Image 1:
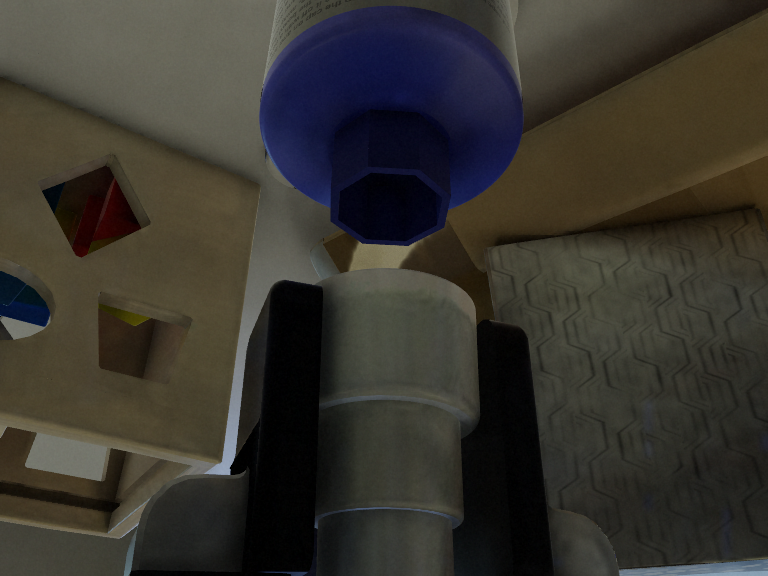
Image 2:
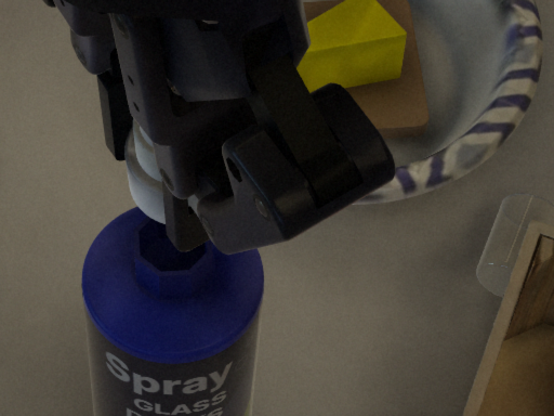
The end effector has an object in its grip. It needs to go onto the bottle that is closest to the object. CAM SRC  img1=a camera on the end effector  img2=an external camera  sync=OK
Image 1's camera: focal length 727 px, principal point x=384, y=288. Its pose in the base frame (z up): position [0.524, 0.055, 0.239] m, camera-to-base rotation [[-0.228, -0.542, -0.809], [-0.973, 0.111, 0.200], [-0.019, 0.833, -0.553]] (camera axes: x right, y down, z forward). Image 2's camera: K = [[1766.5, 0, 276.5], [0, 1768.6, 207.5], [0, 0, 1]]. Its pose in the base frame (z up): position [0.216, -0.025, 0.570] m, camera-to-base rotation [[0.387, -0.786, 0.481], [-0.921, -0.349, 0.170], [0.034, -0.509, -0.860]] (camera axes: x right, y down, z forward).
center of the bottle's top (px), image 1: x=388, y=209
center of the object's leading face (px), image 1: x=384, y=312
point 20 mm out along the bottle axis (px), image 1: x=387, y=304
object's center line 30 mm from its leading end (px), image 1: x=383, y=514
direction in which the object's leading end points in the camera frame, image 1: [0.01, -0.87, 0.49]
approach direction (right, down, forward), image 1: [0.02, -0.83, 0.55]
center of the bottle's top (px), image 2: x=172, y=240
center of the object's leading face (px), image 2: x=182, y=179
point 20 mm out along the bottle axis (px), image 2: x=171, y=202
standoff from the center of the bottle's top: 24.7 mm
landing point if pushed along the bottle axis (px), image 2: x=183, y=227
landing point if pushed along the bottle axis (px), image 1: x=387, y=190
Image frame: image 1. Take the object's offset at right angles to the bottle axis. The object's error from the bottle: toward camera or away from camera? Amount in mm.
Toward camera, 5.1 mm.
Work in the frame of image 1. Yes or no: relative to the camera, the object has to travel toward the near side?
No
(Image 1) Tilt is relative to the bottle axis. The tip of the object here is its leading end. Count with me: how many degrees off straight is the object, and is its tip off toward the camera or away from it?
4 degrees, toward the camera.
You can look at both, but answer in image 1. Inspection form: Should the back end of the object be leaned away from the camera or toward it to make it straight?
The back end should be leaned 4° toward the camera.
